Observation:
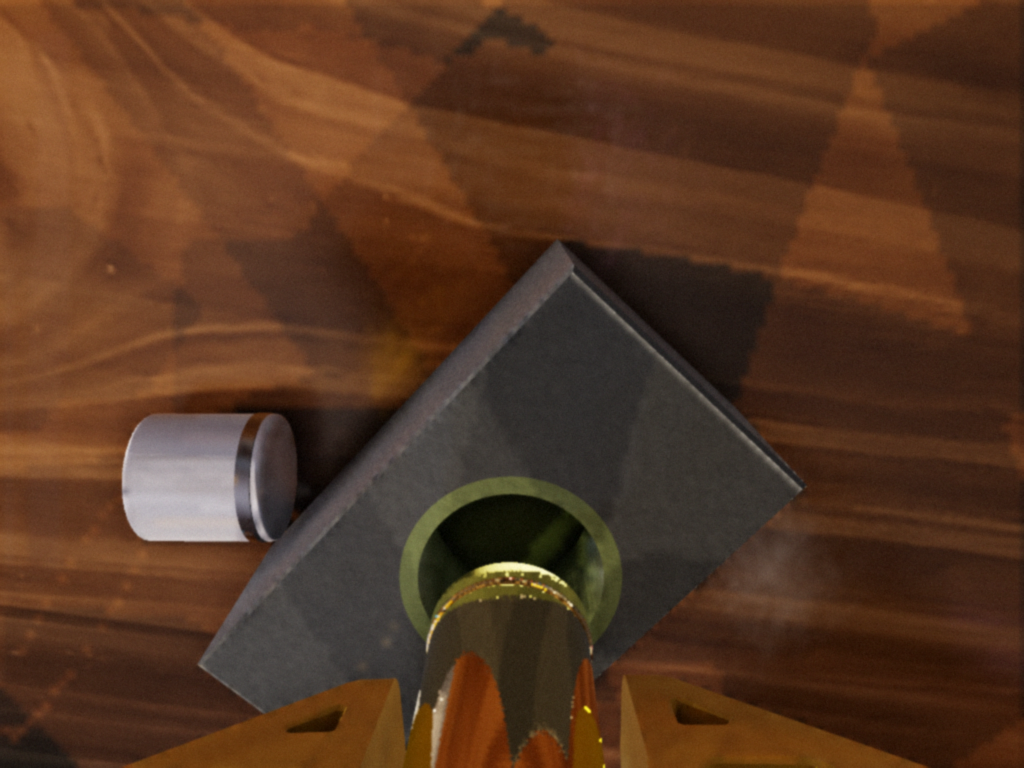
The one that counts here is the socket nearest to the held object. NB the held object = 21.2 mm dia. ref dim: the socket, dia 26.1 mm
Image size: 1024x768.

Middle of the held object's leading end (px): (510, 635)
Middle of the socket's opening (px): (510, 580)
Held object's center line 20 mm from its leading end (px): (506, 737)
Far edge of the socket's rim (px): (510, 662)
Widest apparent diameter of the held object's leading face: 161 px
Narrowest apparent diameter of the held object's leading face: 142 px
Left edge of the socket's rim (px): (417, 580)
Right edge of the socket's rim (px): (603, 580)
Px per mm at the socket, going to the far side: 6.4
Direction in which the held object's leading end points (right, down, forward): [0.01, -0.25, 0.97]
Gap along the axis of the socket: 8.3 mm
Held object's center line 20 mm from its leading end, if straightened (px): (510, 739)
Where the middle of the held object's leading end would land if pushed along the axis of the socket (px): (510, 603)
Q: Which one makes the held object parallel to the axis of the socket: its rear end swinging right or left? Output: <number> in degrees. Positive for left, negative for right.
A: -1
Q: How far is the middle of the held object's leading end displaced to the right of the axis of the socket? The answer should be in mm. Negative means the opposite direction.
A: -0.1
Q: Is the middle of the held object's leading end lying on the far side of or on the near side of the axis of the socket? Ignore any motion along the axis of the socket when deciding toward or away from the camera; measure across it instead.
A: Far side
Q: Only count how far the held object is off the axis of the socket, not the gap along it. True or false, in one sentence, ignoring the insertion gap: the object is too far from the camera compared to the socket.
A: True, it is too far from the camera.
